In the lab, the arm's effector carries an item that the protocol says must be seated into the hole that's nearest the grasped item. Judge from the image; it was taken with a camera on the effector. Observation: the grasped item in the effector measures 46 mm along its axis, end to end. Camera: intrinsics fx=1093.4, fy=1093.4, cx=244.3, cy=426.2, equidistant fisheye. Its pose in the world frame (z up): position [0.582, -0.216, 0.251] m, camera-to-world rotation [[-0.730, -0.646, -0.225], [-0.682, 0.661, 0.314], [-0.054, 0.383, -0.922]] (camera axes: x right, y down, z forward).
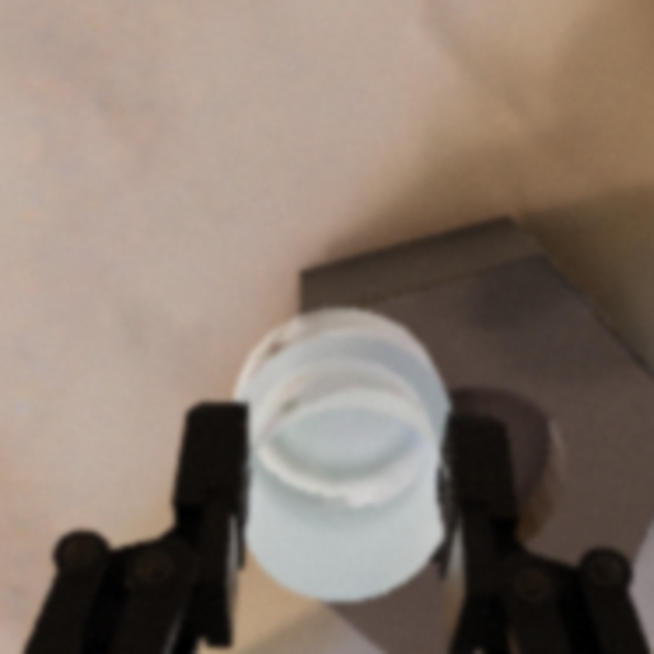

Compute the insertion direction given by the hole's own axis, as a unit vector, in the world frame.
[0.00, 0.00, -1.00]
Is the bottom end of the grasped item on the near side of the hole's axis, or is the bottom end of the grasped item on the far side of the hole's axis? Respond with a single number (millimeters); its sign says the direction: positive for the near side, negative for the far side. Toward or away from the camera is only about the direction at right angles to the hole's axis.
34.0
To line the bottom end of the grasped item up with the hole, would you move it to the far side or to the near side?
Far side
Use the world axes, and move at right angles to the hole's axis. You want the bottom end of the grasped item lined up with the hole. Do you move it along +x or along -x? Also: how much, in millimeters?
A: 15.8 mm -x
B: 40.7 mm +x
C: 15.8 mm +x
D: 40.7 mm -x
D
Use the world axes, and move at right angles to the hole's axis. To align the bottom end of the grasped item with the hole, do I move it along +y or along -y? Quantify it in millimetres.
-y, 0.6 mm
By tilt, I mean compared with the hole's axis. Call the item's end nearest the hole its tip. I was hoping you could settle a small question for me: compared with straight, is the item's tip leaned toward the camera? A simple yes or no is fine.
No
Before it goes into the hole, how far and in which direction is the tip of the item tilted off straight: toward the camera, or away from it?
3° away from the camera
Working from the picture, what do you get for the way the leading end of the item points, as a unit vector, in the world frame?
[-0.04, 0.03, -1.00]
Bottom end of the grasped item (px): (337, 408)
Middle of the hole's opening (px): (469, 479)
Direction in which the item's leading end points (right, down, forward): [0.06, -0.33, 0.94]
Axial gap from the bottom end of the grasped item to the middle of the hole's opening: 29.7 mm
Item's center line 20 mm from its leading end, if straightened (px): (340, 454)
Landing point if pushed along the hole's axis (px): (333, 355)
